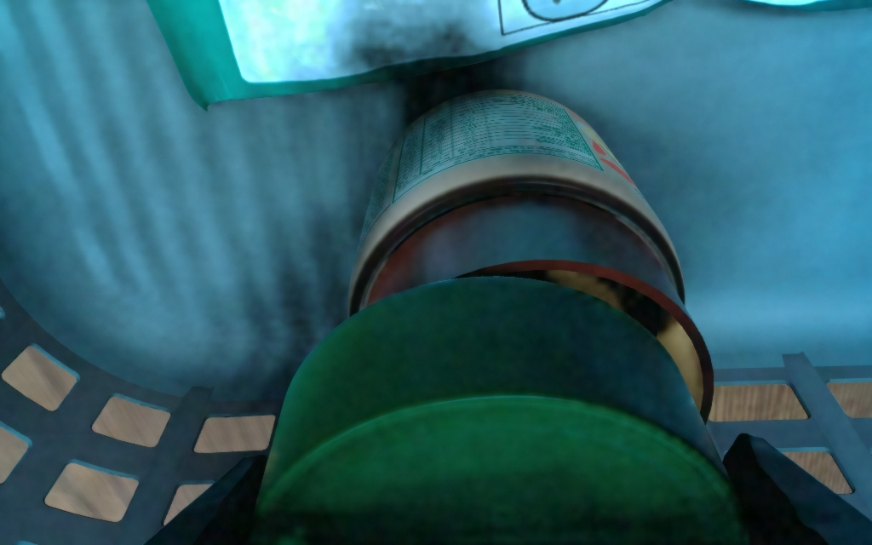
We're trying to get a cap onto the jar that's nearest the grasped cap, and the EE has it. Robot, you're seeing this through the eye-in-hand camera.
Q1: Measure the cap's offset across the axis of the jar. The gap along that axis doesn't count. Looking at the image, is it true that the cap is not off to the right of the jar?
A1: Yes
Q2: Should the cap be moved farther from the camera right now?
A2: No
